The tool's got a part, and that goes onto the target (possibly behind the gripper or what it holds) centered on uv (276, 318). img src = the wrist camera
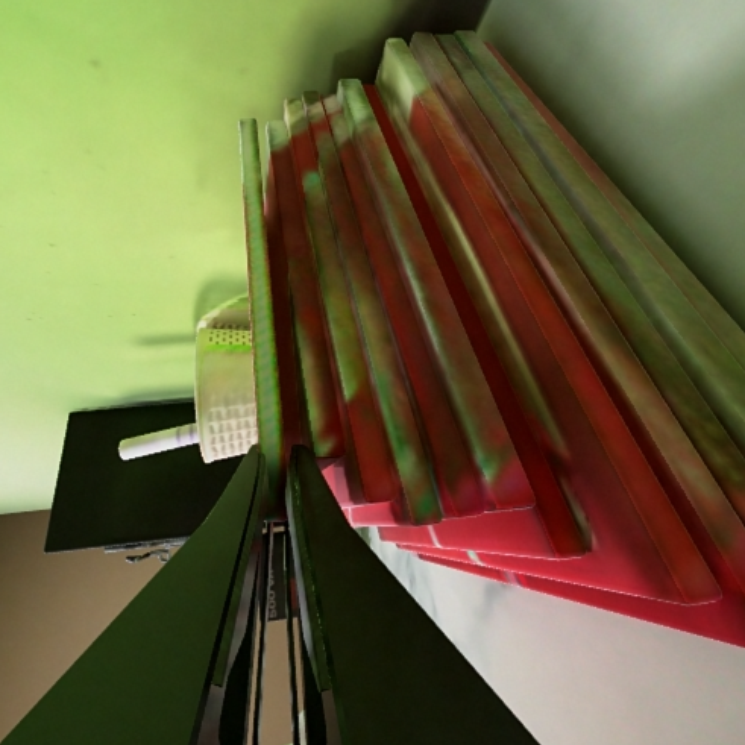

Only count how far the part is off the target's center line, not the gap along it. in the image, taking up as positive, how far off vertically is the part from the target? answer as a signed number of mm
-6 mm
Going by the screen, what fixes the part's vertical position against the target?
Bring it higher
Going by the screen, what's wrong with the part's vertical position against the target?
It's low
